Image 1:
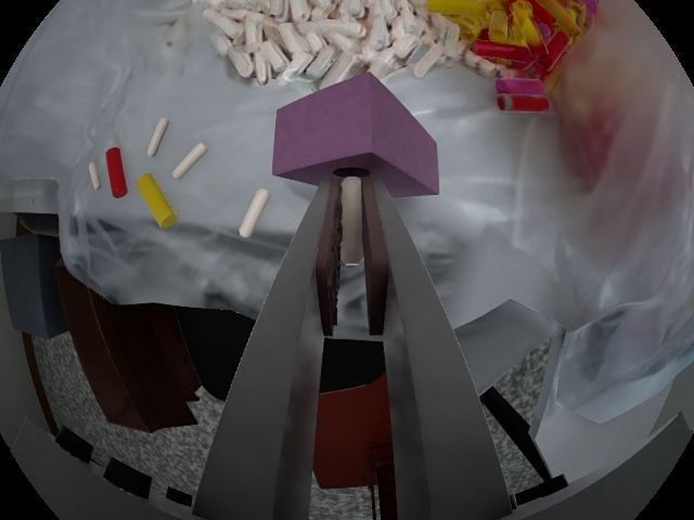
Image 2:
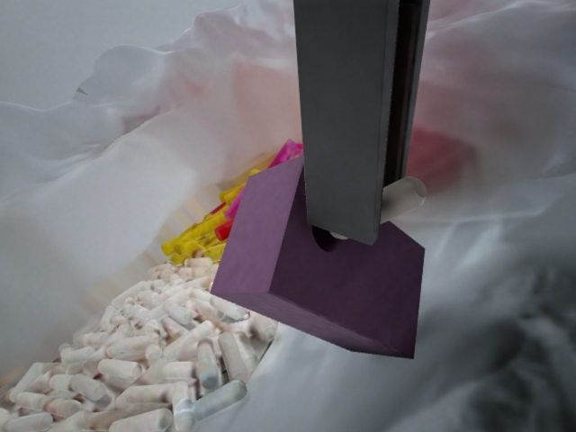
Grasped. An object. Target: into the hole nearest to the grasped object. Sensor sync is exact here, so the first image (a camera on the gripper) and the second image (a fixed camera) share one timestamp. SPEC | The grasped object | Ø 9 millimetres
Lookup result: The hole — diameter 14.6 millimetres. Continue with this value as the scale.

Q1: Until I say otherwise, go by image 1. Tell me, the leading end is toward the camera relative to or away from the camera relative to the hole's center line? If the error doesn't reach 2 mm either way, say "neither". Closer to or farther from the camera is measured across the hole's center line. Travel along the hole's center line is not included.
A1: neither

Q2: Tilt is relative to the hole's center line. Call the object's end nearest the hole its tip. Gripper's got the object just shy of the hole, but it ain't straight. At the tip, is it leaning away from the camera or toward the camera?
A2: Away
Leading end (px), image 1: [352, 179]
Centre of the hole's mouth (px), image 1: [351, 172]
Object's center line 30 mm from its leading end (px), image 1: [352, 256]
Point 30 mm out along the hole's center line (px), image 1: [351, 251]
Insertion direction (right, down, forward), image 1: [0.01, -1.00, -0.05]
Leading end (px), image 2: [334, 228]
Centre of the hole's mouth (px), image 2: [328, 229]
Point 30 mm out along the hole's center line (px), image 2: [412, 213]
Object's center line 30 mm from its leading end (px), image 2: [411, 192]
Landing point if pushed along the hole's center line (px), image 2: [328, 229]
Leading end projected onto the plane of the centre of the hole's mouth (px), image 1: [352, 172]

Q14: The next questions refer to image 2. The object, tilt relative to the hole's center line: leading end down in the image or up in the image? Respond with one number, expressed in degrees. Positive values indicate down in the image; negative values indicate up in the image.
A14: +11

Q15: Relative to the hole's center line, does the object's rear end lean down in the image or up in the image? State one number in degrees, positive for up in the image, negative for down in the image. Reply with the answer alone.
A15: +11
